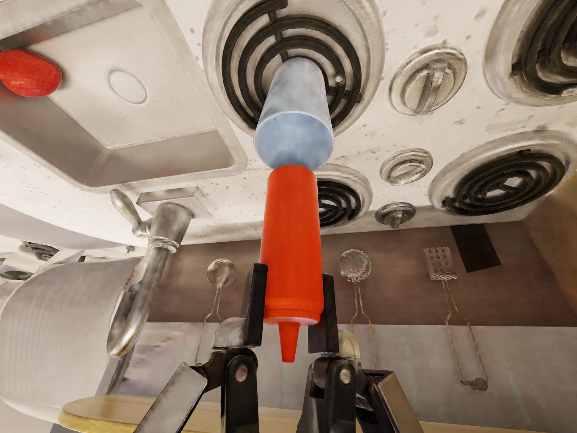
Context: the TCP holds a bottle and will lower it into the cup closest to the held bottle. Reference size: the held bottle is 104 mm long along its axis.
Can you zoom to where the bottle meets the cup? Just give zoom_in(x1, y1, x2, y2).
zoom_in(150, 50, 480, 380)
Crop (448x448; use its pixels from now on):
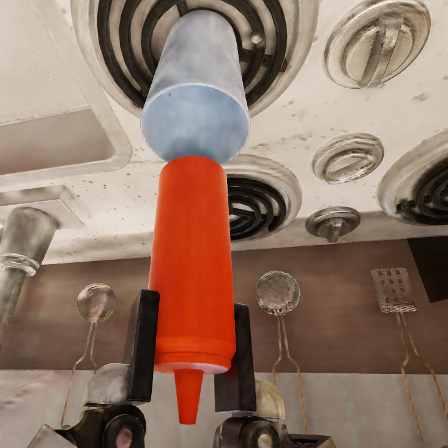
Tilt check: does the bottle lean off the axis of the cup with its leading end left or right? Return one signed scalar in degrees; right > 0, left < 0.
-1
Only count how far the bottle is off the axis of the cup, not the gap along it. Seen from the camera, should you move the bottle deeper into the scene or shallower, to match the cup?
Shallower
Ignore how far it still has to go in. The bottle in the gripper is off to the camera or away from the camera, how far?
Away from the camera, 24.8 mm.
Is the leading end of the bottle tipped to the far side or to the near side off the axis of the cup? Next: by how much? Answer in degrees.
1° to the far side
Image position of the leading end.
(193, 178)
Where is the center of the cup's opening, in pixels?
(194, 132)
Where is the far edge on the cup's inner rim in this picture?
(193, 168)
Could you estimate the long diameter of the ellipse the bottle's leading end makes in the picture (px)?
67
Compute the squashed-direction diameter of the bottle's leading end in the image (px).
44
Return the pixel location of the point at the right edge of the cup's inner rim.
(247, 134)
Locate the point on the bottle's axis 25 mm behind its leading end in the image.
(192, 219)
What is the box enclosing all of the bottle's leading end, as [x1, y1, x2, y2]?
[159, 153, 226, 198]
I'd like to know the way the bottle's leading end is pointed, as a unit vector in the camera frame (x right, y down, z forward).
[0.03, -0.84, 0.54]
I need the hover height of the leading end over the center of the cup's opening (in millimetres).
5.0
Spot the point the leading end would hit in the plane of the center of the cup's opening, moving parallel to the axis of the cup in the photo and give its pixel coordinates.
(193, 170)
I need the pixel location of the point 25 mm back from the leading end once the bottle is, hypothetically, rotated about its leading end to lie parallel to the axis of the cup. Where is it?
(191, 220)
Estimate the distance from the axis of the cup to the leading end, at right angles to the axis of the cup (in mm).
24.8
